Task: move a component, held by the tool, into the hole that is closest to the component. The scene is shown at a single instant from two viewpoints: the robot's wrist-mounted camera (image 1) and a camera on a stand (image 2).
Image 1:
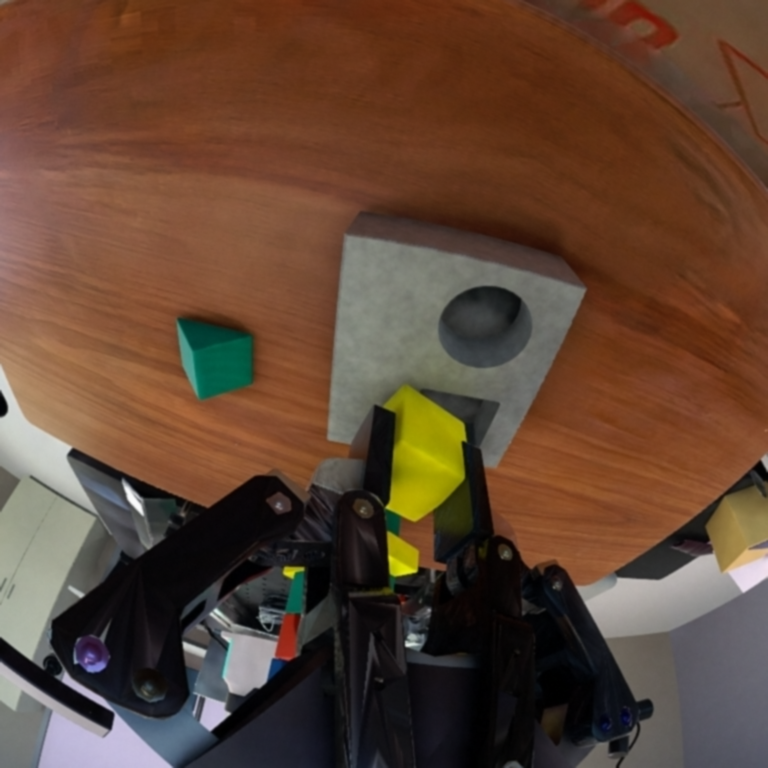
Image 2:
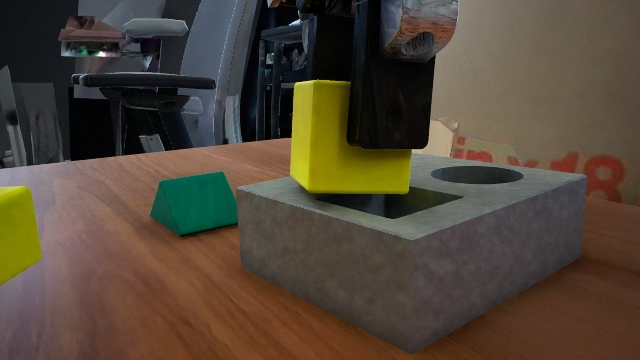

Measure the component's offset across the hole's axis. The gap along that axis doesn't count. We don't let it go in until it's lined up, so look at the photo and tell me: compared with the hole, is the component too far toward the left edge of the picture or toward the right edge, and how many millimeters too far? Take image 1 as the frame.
Toward the left edge, 14.9 mm
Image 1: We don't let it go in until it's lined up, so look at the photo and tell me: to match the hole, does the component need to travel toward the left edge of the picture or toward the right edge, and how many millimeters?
Toward the right edge, 14.9 mm
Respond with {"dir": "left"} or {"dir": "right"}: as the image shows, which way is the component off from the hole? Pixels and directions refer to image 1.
{"dir": "left"}
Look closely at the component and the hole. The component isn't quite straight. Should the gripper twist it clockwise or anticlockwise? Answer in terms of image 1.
anticlockwise
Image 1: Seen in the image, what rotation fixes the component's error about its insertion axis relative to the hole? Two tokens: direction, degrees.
anticlockwise 27
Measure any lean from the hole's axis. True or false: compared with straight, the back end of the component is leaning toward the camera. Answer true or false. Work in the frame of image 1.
true
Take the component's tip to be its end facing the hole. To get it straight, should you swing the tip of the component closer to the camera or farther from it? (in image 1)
closer
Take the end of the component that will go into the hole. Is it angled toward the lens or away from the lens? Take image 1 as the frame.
Away from the lens
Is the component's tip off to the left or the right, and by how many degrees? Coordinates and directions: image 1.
The left, 2°
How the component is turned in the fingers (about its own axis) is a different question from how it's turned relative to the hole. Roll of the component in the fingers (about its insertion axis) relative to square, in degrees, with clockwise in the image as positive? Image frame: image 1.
10°
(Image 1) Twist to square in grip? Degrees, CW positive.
-10°
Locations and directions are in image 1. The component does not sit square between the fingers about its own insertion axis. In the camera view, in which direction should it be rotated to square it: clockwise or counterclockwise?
Counterclockwise
